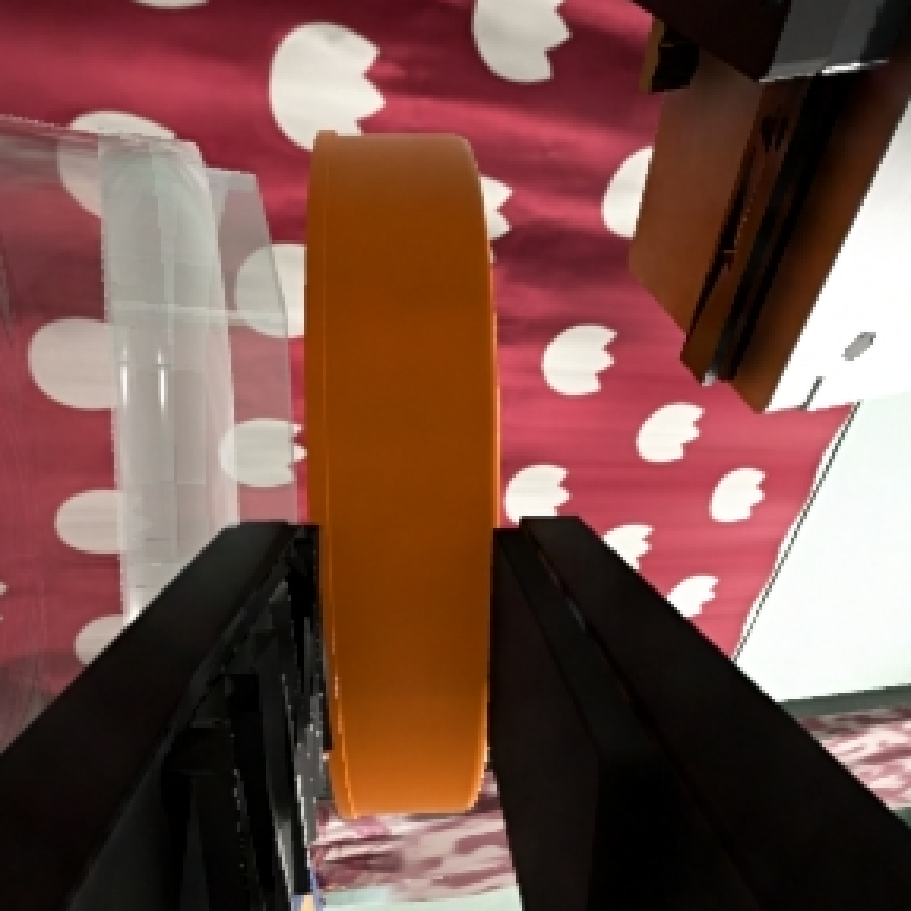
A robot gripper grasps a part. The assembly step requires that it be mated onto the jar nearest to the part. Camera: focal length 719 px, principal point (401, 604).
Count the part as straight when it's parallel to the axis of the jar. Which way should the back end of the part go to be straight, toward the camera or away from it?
Away from the camera, by 20°.
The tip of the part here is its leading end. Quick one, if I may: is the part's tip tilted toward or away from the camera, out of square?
Away
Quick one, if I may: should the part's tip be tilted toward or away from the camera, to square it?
Toward
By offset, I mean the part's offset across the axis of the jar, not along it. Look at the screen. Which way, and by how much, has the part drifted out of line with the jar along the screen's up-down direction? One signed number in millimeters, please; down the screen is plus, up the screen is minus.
-1.1 mm
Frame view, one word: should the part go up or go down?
down
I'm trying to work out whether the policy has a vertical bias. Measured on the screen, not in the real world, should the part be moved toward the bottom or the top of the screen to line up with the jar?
Bottom
